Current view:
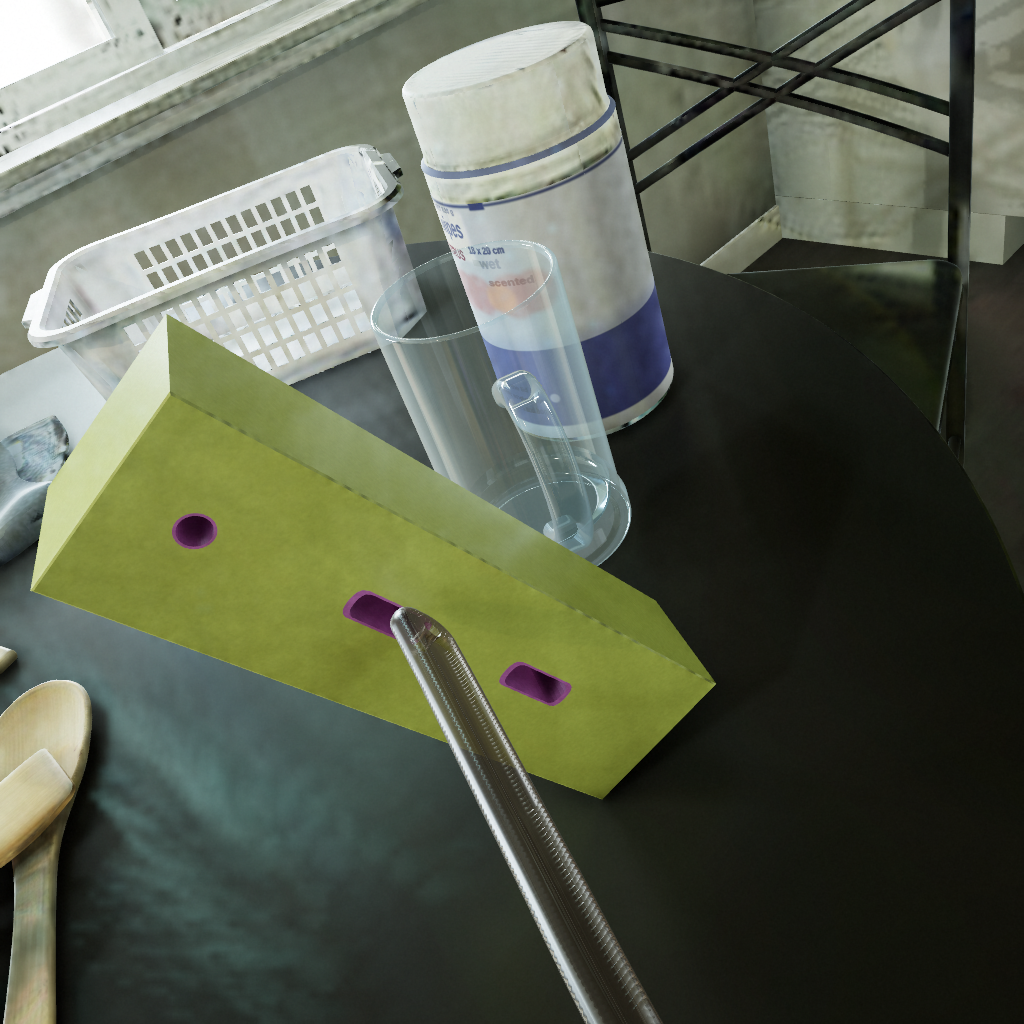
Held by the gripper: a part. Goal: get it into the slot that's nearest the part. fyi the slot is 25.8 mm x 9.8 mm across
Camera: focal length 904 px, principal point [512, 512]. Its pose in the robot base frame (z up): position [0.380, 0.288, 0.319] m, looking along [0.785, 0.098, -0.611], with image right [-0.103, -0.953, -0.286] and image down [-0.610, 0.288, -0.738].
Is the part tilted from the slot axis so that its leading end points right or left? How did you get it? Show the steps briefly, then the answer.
Leading end at [414, 616]
50 mm back along its center line: [471, 727]
If it were straight, that would be at [458, 735]
The difference has a component of 14.3 px right
At about 3.87 px/mm, that's 14.3 / 3.87 = 3.7 mm
Its back end leans asin(3.7 / 50) = 4° that way, so its leading end points left
=> left
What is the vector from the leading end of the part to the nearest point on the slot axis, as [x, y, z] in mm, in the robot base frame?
[-1.7, 7.3, 0.1]
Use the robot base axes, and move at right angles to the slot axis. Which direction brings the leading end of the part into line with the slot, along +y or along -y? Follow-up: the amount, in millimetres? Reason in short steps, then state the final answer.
Move right ≈ -7.5 mm, along [0.23, -0.97, -0.11]
Move farther from the camera ≈ 0.8 mm, along [-0.03, 0.11, -0.99]
y: -7.5 × -0.97 + 0.8 × 0.11 = 7.4 mm
=> 7.4 mm +y
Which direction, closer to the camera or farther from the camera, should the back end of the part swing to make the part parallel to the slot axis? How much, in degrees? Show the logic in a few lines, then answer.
If it were straight, the part would be seen about 41° from end-on
It's seen about 41° from end-on
Its back end leans 41 - 41 = 0°
=> 0°
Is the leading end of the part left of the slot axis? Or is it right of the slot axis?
right
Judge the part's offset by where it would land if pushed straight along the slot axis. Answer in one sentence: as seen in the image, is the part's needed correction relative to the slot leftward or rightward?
Its needed correction is leftward.
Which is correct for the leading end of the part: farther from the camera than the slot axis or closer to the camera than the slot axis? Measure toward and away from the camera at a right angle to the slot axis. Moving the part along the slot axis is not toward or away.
closer
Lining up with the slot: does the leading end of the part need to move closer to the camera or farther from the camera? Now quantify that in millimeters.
0.8 mm farther
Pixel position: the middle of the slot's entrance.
[388, 618]
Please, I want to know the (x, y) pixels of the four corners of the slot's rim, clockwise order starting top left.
[364, 591], [430, 621], [411, 643], [345, 614]
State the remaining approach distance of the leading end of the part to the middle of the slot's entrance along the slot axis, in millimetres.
4.5 mm
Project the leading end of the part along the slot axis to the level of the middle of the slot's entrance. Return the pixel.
[410, 607]
